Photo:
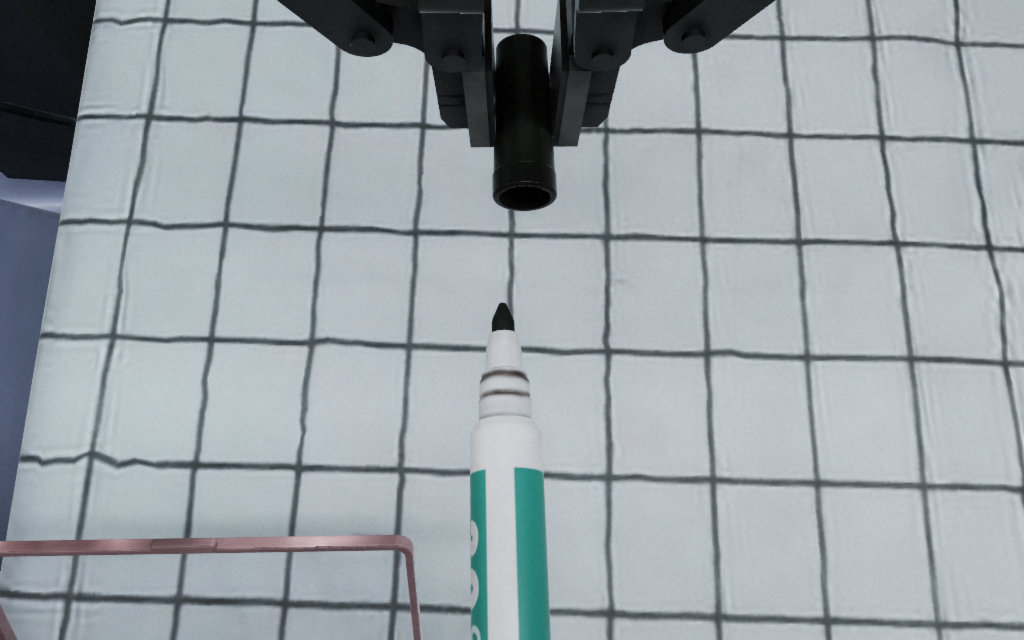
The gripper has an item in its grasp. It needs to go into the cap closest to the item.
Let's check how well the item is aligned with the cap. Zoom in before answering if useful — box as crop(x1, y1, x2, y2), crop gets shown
crop(330, 110, 680, 460)
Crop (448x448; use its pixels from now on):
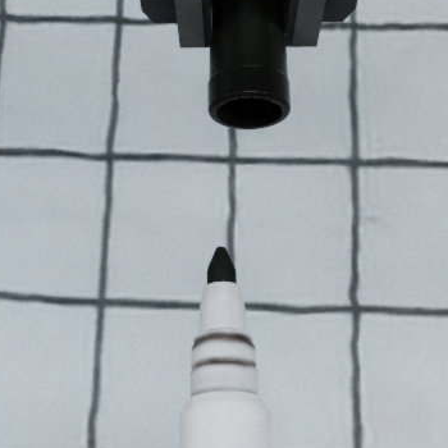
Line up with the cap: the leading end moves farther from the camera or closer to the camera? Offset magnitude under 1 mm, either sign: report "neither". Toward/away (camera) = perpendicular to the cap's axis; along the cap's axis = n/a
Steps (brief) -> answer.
Leading end at (220, 247), cap at (249, 113)
Gap along the axis ≈ 28.2 mm
Pushed straight in, it lands at (219, 109)
Its miss has a component of 4.6 px closer to the camera
Scale that way ≈ 2.29 px/mm
Offset = 4.6 / 2.29 = 2.0 mm
Answer: Farther
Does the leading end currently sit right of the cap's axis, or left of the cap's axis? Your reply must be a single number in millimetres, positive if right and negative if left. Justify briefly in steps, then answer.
Leading end at (220, 247), cap at (249, 113)
Gap along the axis ≈ 28.2 mm
Pushed straight in, it lands at (219, 109)
Its miss has a component of 30.3 px left
Scale that way ≈ 5.16 px/mm
Offset = 30.3 / 5.16 = 5.9 mm
Answer: -5.9
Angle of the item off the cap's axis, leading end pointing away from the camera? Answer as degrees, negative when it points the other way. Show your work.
If it were straight, the item would be seen about 71° from end-on
It's seen about 67° from end-on
Its rear end leans 71 - 67 = 4° closer to the camera, so its leading end points farther from the camera
Answer: 4
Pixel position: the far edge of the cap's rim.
(249, 127)
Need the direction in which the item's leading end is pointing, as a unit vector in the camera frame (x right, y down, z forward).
[-0.03, -0.93, 0.37]
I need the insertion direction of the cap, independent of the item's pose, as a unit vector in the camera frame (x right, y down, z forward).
[-0.02, -0.95, 0.31]
